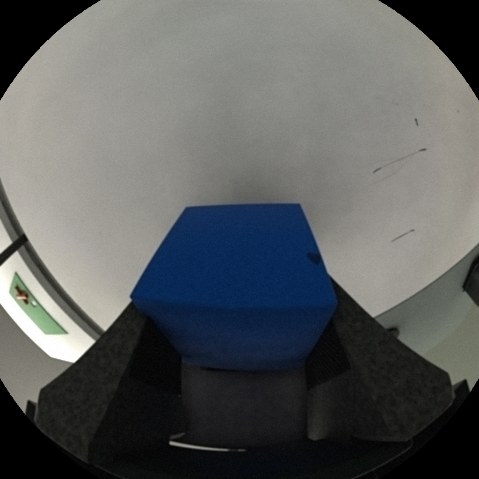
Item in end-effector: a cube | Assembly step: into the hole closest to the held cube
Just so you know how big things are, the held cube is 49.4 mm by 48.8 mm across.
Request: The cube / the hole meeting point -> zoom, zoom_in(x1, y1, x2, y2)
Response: zoom_in(140, 200, 380, 440)
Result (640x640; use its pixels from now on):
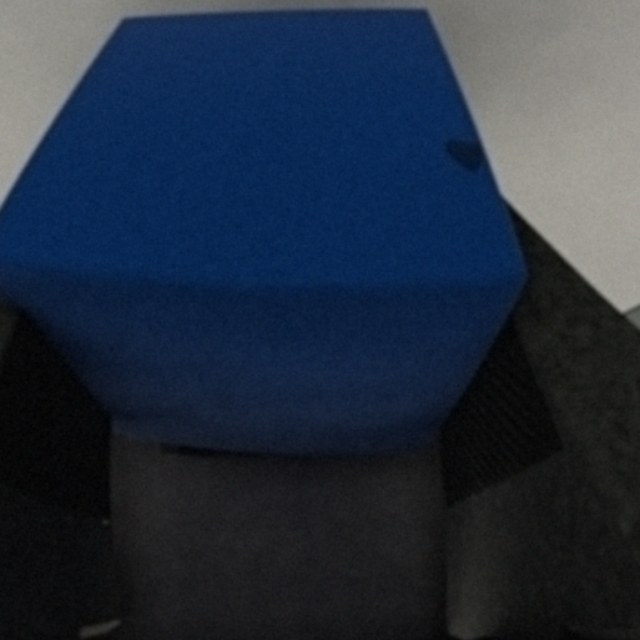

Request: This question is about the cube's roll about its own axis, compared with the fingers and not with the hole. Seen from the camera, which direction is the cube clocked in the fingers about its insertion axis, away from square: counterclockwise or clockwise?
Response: clockwise

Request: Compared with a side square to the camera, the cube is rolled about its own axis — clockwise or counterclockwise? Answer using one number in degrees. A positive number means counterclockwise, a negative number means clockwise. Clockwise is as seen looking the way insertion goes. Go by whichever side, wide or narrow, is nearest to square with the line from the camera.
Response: -9.3

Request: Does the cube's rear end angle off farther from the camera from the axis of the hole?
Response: no

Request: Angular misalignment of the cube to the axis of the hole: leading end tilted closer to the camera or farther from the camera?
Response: farther

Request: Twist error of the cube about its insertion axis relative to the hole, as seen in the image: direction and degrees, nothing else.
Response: clockwise 4.2°

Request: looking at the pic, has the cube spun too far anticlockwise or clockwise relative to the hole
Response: clockwise

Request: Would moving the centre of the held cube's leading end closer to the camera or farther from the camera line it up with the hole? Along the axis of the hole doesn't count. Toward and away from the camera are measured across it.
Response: farther

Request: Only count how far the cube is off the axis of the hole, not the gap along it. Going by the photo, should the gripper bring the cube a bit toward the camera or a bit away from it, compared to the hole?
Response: A bit away from the camera, 5.2 mm.
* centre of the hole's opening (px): [291, 348]
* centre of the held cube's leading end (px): [278, 325]
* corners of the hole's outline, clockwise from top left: [190, 267], [390, 257], [428, 444], [159, 453]
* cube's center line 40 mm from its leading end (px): [260, 162]
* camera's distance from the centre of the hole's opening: 11.1 cm
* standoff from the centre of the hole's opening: 16.1 mm
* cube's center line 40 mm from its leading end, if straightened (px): [259, 141]
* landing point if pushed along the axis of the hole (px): [283, 370]
